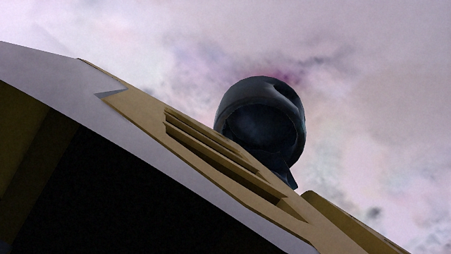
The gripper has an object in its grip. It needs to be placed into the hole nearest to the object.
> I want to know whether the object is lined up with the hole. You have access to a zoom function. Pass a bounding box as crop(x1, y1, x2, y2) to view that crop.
crop(140, 44, 350, 254)
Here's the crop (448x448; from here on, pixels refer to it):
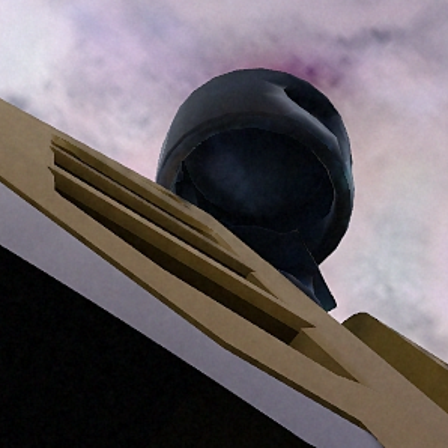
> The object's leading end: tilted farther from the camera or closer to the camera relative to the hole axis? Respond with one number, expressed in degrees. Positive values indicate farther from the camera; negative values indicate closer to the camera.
3
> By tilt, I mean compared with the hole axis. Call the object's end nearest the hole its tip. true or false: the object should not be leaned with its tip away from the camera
true
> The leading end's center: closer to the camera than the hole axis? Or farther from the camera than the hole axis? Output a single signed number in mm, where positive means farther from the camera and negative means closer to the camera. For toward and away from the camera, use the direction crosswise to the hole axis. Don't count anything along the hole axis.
8
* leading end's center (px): [245, 295]
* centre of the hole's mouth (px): [252, 205]
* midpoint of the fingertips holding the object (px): [243, 304]
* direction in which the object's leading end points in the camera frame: [0.07, -0.41, 0.91]
